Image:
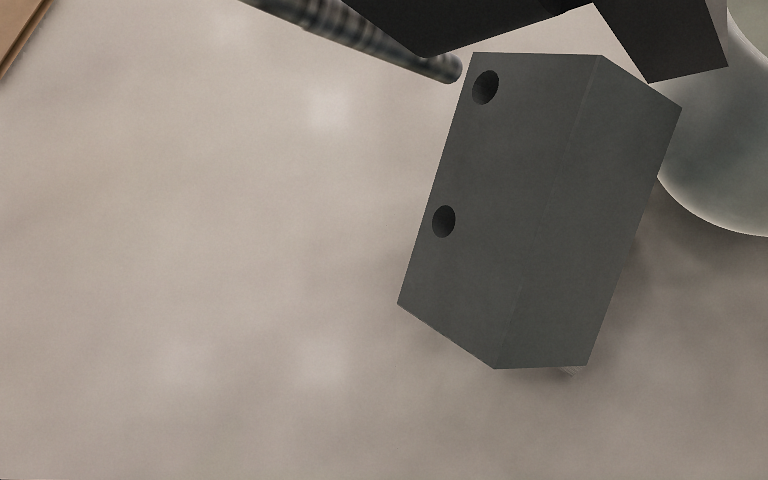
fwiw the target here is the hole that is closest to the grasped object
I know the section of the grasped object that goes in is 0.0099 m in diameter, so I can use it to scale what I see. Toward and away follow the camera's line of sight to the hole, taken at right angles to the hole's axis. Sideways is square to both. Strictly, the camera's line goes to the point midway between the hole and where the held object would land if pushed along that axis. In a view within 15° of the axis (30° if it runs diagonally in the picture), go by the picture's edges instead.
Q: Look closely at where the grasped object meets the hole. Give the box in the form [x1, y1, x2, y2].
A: [330, 0, 530, 200]
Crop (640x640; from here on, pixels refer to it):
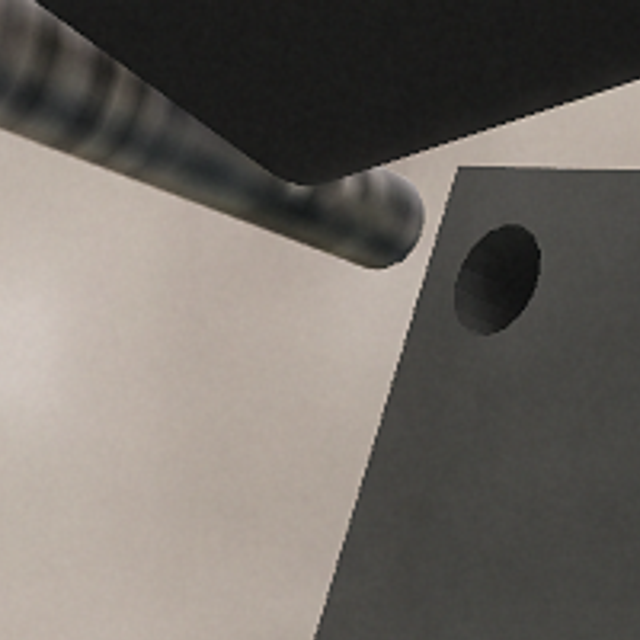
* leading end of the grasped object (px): [398, 229]
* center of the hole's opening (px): [496, 280]
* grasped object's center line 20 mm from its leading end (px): [227, 153]
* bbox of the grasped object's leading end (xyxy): [367, 183, 431, 275]
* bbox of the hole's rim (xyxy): [453, 224, 540, 335]
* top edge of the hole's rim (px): [522, 225]
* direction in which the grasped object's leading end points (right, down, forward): [0.80, 0.13, 0.58]
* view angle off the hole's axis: 46.5 degrees
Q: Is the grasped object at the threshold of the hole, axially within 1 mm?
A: no
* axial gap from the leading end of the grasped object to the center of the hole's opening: 11.4 mm
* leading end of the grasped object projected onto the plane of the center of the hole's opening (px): [481, 267]
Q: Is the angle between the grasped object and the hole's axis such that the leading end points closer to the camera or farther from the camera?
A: closer
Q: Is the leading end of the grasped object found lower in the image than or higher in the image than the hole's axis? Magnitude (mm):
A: 0.5 mm higher
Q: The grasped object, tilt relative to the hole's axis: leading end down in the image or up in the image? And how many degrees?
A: 0.9 degrees up
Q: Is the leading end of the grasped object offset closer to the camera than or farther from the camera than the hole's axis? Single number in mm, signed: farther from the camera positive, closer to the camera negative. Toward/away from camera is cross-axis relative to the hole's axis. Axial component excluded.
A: 2.6
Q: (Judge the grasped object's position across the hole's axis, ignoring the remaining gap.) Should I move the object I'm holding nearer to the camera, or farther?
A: I should move it nearer.
